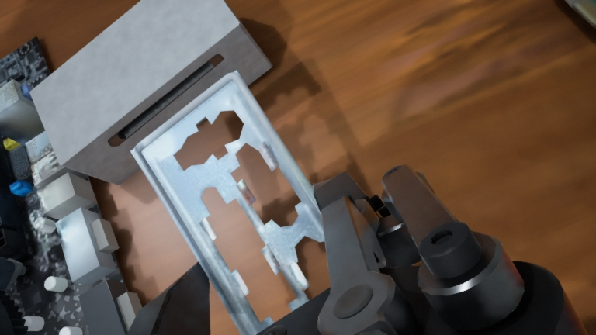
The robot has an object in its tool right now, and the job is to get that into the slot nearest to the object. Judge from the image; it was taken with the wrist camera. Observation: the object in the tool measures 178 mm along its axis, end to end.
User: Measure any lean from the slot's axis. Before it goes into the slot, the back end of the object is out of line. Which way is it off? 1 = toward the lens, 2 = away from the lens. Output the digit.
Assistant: 2

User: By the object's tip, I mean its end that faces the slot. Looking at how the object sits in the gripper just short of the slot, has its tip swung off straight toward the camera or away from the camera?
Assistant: Its tip has swung 13° toward the camera.

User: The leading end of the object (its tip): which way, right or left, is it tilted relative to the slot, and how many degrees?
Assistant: Left, 2°

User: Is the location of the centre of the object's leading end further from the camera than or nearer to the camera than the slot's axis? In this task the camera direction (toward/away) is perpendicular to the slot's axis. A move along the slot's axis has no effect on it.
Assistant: nearer

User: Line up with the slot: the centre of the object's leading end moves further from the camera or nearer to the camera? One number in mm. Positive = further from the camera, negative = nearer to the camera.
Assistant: 25.0

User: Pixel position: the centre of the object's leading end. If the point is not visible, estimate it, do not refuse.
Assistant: [180, 108]

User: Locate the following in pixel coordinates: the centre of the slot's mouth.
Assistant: [164, 101]

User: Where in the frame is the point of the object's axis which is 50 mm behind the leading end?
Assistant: [252, 222]

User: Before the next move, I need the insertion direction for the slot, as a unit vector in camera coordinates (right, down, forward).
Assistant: [-0.52, -0.76, 0.40]

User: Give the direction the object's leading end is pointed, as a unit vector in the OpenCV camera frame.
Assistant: [-0.55, -0.82, 0.17]

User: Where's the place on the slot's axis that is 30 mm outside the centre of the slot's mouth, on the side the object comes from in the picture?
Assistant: [193, 152]

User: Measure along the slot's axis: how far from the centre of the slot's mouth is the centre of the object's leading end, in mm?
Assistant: 26.3 mm

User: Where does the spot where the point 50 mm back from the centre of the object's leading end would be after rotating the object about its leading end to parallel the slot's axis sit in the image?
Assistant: [244, 217]

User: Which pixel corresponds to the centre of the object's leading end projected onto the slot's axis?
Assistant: [189, 145]
